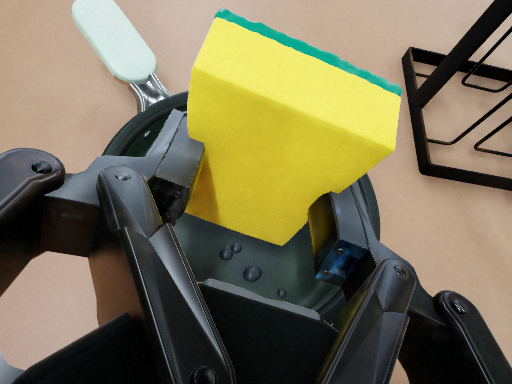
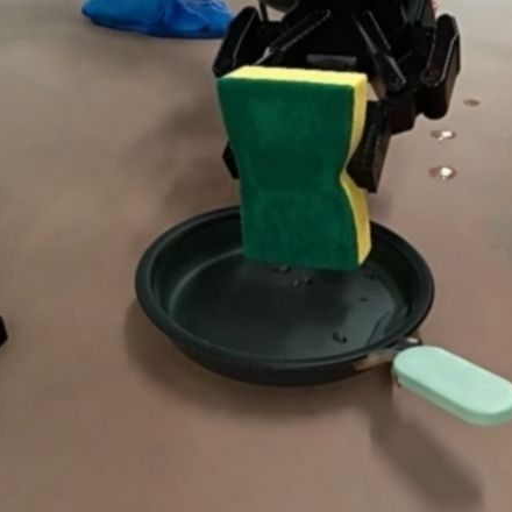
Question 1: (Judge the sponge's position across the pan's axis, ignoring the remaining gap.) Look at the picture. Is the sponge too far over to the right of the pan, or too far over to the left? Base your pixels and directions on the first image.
left
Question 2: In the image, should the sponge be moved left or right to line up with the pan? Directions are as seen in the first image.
Right
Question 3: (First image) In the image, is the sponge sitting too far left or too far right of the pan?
Left
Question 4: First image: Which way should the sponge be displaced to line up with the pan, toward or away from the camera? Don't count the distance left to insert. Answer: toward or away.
away
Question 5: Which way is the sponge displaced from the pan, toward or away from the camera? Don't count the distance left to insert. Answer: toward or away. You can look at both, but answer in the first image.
toward
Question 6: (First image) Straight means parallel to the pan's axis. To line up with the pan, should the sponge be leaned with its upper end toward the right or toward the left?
Its upper end should be leaned toward the left.
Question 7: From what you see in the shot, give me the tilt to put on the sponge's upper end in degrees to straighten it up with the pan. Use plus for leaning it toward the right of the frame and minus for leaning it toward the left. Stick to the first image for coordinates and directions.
-7°
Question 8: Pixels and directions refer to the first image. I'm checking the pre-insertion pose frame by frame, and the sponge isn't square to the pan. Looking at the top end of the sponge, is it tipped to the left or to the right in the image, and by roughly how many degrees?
To the right, about 7°
